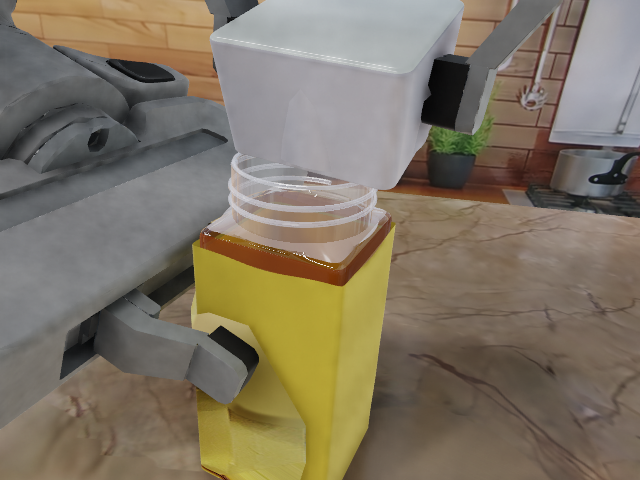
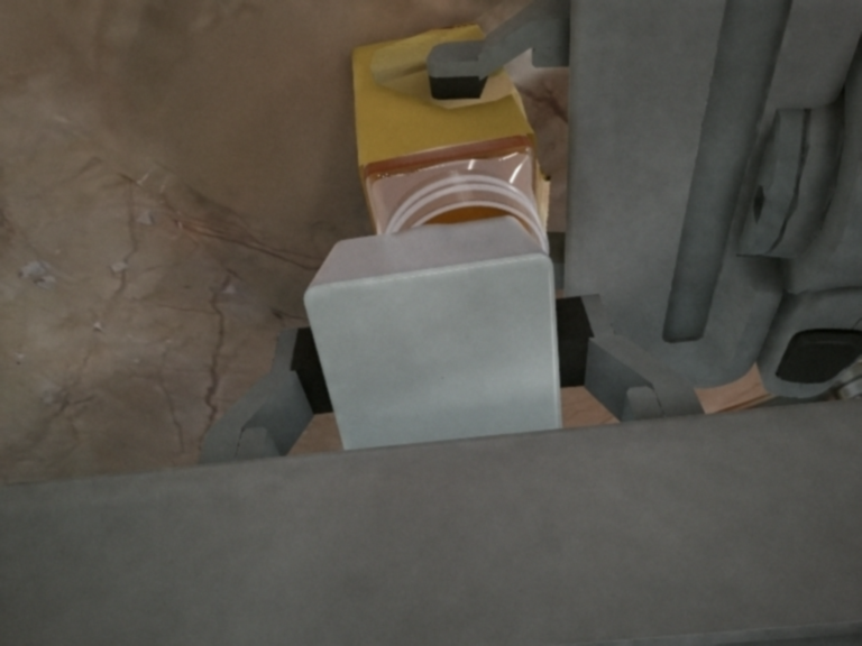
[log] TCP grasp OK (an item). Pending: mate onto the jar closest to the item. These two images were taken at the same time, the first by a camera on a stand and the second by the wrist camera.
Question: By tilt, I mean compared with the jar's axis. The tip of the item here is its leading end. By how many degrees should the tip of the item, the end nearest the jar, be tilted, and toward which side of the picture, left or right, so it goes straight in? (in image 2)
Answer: 2° to the left
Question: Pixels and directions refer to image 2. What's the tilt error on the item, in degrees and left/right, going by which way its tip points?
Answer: 2° right
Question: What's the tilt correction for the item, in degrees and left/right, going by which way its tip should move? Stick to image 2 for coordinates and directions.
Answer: 2° left
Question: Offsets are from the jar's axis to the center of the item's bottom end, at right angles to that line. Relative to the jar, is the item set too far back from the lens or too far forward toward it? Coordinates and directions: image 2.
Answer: Too far back from the lens, 1.9 mm.
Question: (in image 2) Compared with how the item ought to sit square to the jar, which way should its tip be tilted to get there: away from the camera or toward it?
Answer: Toward it
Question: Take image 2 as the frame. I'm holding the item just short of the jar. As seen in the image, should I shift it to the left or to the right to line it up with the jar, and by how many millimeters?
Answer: To the right, 11.5 mm
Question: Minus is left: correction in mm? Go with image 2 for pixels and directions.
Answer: 11.5 mm
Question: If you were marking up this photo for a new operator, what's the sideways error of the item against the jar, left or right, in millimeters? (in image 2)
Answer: Left, 11.5 mm
